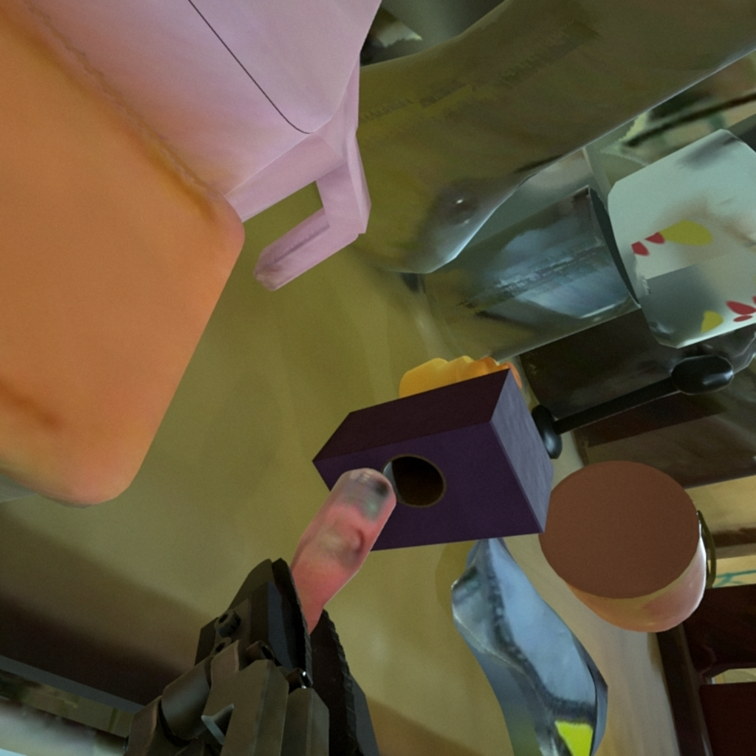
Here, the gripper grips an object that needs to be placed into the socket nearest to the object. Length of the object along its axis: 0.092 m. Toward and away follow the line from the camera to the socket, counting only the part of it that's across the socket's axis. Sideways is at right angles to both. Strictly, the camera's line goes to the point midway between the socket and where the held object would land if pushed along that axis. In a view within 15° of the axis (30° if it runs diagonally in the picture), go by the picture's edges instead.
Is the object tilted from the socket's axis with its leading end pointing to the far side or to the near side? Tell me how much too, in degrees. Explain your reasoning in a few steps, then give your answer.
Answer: Leading end at (373, 482)
30 mm back along its center line: (333, 547)
If it were straight, that would be at (338, 540)
The difference has a component of 9.2 px to the far side
At about 1.95 px/mm, that's 9.2 / 1.95 = 4.7 mm
Its tail end leans asin(4.7 / 30) = 9° that way, so its leading end points to the near side
Final answer: near side, 9°

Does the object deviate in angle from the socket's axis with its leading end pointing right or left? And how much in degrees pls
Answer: right, 1°

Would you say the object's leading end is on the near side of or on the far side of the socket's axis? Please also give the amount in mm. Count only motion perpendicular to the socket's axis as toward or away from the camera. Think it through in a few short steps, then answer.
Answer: Leading end at (373, 482), socket at (413, 481)
Gap along the axis ≈ 17.1 mm
Pushed straight in, it lands at (389, 455)
Its miss has a component of 11.1 px to the near side
Scale that way ≈ 1.87 px/mm
Offset = 11.1 / 1.87 = 5.9 mm
Final answer: near side, 5.9 mm

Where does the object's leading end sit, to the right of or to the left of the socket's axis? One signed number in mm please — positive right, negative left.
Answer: -13.1

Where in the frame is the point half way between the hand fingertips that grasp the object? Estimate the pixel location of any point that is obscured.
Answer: (282, 587)

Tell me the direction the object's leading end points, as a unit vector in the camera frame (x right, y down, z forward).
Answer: [0.43, -0.57, 0.70]

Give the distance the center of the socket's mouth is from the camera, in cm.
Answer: 21.6 cm
